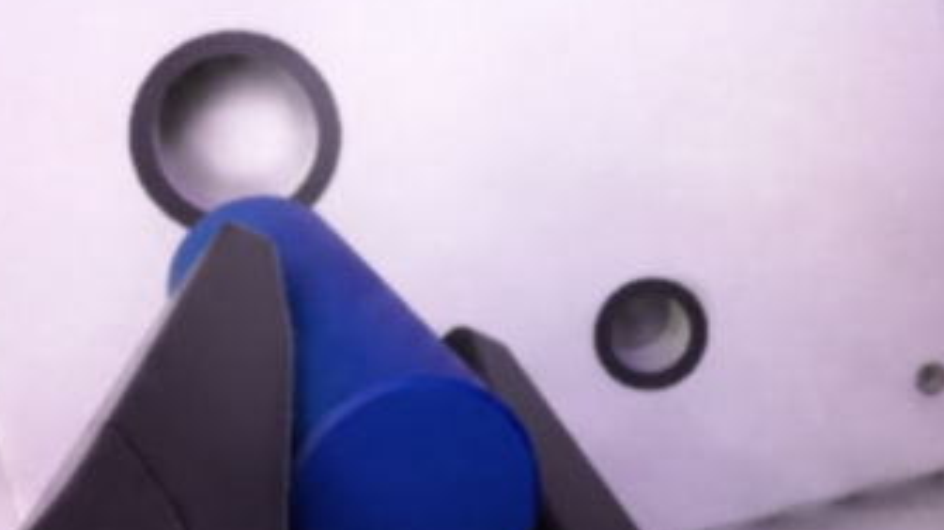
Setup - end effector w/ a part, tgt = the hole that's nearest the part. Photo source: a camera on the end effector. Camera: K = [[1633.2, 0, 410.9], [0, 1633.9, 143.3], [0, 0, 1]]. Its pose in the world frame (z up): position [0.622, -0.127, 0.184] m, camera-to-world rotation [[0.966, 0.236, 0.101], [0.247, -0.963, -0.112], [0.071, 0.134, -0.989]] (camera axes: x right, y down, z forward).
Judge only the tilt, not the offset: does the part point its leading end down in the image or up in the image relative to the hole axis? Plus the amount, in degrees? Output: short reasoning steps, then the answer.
Leading end at (258, 284)
30 mm back along its center line: (339, 399)
If it were straight, that would be at (248, 378)
The difference has a component of 25.6 px down in the image
At about 13.91 px/mm, that's 25.6 / 13.91 = 1.8 mm
Its back end leans asin(1.8 / 30) = 3° that way, so its leading end points up in the image
Answer: 3 deg up

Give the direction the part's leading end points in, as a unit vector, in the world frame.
[-0.22, 0.01, -0.98]

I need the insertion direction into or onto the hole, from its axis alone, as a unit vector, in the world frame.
[0.00, 0.00, -1.00]

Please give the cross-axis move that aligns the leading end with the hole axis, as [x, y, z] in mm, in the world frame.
[-5.1, 8.4, 0.0]

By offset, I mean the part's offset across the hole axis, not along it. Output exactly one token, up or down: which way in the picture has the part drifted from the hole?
down

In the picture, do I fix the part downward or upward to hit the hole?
Fix it upward in the picture.

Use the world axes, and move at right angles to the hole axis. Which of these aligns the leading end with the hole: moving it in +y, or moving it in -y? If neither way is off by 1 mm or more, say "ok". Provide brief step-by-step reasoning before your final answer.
Move right ≈ -2.9 mm, along [0.97, 0.25, 0.00]
Move down in the image ≈ -9.4 mm, along [0.25, -0.97, 0.00]
y: -2.9 × 0.25 + -9.4 × -0.97 = 8.4 mm
Answer: +y

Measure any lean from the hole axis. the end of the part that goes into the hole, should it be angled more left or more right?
right

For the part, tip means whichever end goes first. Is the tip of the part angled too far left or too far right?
Too far left
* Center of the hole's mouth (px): (235, 136)
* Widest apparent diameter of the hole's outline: 166 px
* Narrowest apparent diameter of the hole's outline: 163 px
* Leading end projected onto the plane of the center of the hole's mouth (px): (264, 224)
